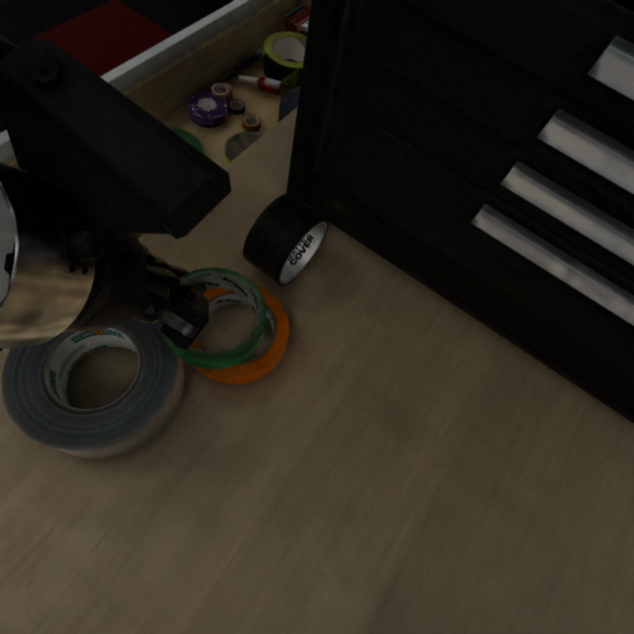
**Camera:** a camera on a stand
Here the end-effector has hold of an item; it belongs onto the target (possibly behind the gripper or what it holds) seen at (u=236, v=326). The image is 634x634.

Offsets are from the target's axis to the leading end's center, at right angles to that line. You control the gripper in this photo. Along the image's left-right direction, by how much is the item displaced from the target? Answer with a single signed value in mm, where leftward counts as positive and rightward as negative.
+20.0 mm
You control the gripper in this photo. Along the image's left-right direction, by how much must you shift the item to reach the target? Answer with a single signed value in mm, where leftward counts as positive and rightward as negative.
-20.0 mm
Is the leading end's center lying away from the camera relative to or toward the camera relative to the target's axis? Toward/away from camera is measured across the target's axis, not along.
toward
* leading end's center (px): (214,323)
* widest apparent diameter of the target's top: 108 px
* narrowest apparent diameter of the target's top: 97 px
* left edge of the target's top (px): (180,331)
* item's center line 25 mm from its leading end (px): (214,310)
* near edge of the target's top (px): (241,377)
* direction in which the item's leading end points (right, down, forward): [-0.21, 0.45, 0.87]
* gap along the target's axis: 33.3 mm
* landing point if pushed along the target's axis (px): (216,337)
